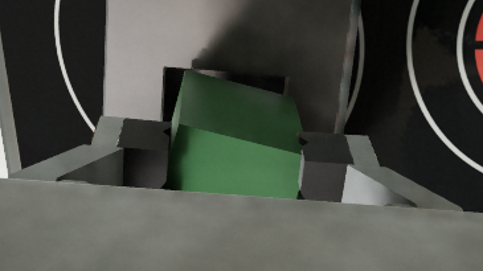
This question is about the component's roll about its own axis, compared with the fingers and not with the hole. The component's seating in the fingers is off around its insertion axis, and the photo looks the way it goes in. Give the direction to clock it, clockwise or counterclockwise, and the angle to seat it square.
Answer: counterclockwise, 10.3°
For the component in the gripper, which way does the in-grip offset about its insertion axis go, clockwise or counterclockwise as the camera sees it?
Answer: clockwise
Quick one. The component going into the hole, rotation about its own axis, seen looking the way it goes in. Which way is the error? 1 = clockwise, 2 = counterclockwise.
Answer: 1
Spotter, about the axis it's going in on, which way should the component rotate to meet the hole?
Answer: Counterclockwise
